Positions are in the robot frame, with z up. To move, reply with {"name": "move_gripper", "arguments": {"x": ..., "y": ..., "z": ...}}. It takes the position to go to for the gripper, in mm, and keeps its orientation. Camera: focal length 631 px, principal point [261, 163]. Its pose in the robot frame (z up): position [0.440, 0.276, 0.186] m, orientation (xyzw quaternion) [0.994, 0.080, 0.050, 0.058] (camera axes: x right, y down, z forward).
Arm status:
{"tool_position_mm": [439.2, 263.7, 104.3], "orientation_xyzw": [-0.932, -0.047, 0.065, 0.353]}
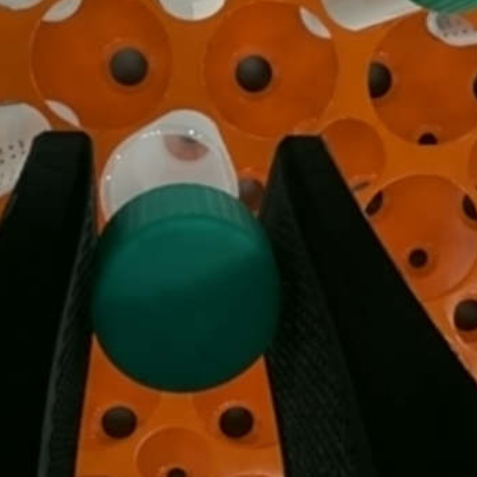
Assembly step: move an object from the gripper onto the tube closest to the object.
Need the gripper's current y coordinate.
263.7 mm
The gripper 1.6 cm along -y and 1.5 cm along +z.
{"name": "move_gripper", "arguments": {"x": 439.2, "y": 247.7, "z": 119.3}}
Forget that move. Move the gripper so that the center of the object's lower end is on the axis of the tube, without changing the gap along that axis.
{"name": "move_gripper", "arguments": {"x": 436.2, "y": 272.3, "z": 104.3}}
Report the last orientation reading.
[-0.932, -0.047, 0.065, 0.353]
